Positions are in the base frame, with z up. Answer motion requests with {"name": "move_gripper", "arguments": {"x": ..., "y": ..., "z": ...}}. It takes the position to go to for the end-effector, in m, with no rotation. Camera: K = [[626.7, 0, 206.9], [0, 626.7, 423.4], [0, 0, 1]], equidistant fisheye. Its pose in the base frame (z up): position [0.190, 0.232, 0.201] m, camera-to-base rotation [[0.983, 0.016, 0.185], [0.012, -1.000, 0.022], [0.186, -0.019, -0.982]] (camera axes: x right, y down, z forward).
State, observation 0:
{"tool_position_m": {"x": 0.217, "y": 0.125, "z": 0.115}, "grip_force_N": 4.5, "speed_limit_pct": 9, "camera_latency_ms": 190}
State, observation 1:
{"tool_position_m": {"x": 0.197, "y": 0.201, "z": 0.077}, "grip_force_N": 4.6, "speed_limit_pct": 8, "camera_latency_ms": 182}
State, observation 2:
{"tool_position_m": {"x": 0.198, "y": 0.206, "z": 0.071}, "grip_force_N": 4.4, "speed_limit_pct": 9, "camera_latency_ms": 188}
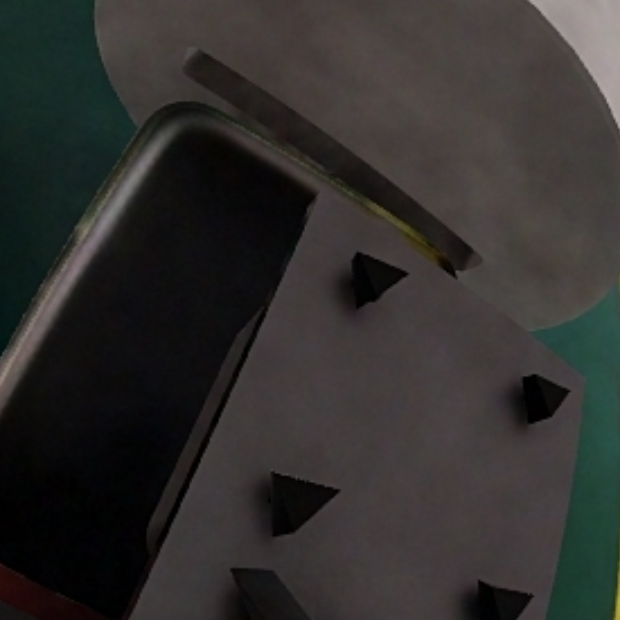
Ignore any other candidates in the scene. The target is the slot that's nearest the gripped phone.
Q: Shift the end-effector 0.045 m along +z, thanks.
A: {"name": "move_gripper", "arguments": {"x": 0.198, "y": 0.206, "z": 0.116}}
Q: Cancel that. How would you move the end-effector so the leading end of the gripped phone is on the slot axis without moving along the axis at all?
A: {"name": "move_gripper", "arguments": {"x": 0.198, "y": 0.206, "z": 0.073}}
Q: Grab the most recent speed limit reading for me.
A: 9%
